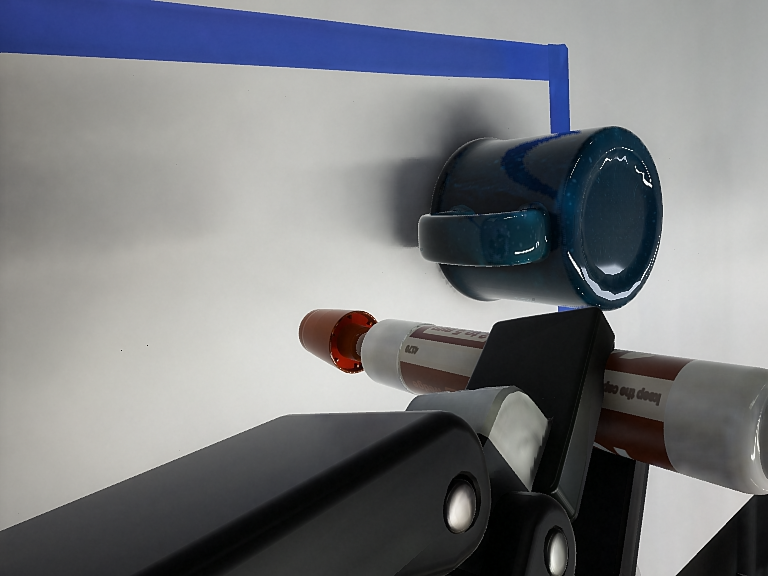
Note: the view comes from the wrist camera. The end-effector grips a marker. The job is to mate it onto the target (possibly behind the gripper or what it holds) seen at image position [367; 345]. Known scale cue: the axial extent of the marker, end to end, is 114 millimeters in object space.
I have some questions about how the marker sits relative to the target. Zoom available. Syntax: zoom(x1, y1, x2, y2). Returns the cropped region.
zoom(340, 250, 550, 460)
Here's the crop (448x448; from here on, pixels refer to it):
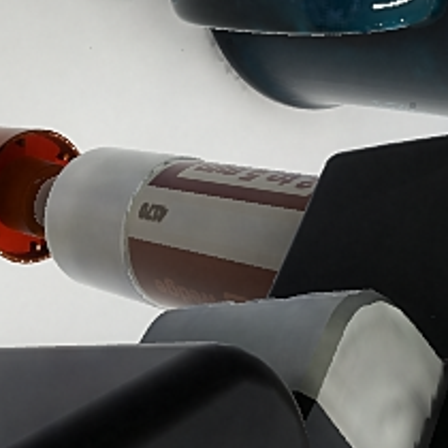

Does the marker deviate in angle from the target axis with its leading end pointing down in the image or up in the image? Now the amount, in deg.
Down, 2 deg

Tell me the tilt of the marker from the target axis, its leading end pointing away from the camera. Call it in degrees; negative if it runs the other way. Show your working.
If it were straight, the marker would be seen about 39° from end-on
It's seen about 36° from end-on
Its back end leans 39 - 36 = 3° closer to the camera, so its leading end points farther from the camera
Answer: 3

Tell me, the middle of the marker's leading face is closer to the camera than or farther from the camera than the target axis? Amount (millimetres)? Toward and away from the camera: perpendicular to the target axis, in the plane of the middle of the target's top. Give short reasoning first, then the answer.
Leading end at [102, 216], target at [58, 203]
Gap along the axis ≈ 10.3 mm
Pushed straight on, it lands at [56, 203]
Its miss has a component of 2.0 px closer to the camera
Scale that way ≈ 5.91 px/mm
Offset = 2.0 / 5.91 = 0.3 mm
Answer: Closer, 0.3 mm
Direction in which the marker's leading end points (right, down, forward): [-0.57, -0.03, 0.82]
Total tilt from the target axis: 4 deg
